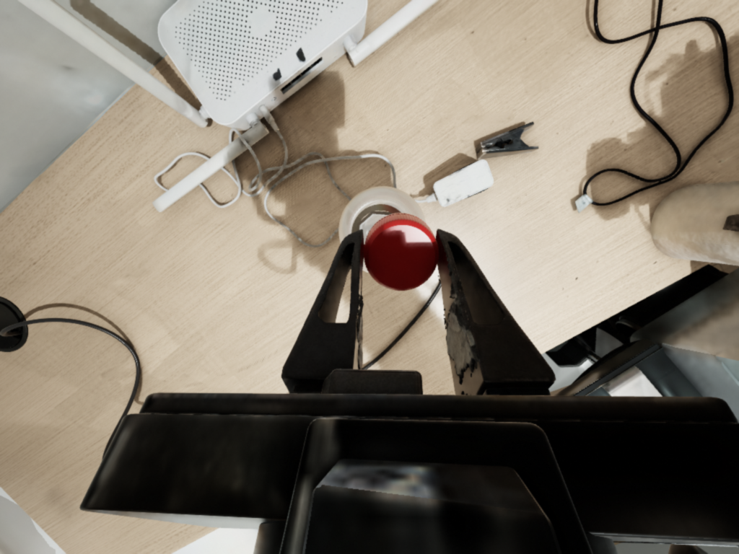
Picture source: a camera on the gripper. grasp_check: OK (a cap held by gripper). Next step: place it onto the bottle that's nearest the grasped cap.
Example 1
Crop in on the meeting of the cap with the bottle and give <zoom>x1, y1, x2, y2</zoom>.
<zoom>320, 160, 480, 320</zoom>
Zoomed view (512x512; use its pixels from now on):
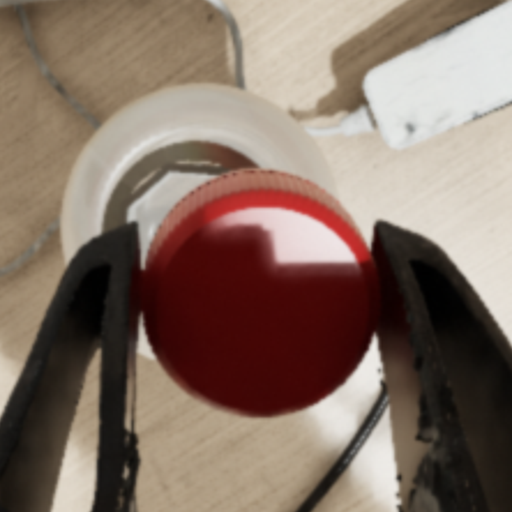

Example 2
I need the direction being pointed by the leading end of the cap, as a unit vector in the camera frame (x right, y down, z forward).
[0.05, -0.35, 0.94]

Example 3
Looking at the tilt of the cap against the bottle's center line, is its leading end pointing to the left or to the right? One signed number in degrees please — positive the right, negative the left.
-1

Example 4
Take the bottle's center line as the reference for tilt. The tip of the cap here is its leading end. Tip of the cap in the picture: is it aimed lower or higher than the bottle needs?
higher

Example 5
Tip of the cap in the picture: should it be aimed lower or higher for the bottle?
lower

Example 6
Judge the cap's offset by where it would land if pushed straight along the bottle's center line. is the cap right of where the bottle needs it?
yes

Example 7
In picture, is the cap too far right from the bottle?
Yes

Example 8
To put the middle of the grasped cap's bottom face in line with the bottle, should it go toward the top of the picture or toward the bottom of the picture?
up

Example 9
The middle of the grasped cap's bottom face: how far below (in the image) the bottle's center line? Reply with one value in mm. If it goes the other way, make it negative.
4

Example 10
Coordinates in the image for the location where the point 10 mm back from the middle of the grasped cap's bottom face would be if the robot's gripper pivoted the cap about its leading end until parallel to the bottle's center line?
(257, 286)

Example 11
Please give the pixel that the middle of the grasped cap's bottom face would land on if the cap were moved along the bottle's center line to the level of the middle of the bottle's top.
(250, 269)

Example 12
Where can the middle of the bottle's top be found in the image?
(191, 241)

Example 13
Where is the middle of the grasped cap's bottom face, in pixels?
(255, 279)

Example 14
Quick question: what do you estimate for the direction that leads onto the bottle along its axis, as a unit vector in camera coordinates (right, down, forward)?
[0.07, -0.19, 0.98]

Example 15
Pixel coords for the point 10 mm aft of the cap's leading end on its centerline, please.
(258, 298)

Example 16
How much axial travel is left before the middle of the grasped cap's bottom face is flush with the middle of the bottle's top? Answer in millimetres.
Hard to tell from nearly end-on: probably 14 to 29 mm. A look from the side would help.
